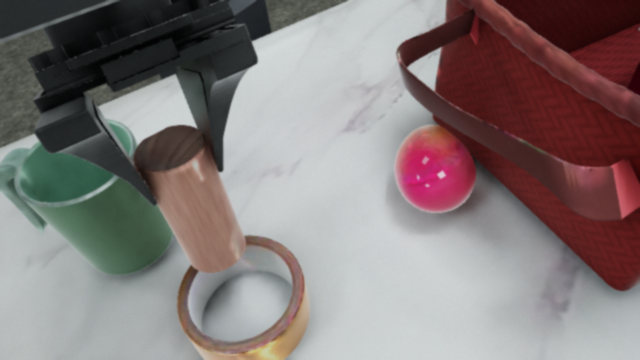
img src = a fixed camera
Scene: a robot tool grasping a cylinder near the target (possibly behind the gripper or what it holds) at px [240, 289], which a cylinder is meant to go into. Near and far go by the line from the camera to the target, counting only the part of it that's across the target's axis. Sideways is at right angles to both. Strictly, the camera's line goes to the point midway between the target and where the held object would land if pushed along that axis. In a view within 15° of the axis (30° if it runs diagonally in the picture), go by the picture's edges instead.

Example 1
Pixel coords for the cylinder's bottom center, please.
x=217, y=248

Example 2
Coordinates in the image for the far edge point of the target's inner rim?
x=221, y=250

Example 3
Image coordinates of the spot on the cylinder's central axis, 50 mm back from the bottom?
x=196, y=203

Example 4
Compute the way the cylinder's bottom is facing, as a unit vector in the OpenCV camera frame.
[0.12, 0.70, 0.70]

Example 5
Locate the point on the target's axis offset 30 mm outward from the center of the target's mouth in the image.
x=230, y=268

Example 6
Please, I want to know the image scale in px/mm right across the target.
1.4

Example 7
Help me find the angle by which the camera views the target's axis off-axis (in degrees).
32°

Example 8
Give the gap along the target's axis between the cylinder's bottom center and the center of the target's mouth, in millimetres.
15.6 mm

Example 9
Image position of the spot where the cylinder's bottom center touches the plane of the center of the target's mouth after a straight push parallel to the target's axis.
x=222, y=260

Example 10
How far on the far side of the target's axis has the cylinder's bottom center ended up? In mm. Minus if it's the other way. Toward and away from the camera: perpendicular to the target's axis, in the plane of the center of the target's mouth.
30.6

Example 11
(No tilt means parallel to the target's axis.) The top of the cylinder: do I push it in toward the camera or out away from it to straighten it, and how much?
In toward the camera, 4 degrees
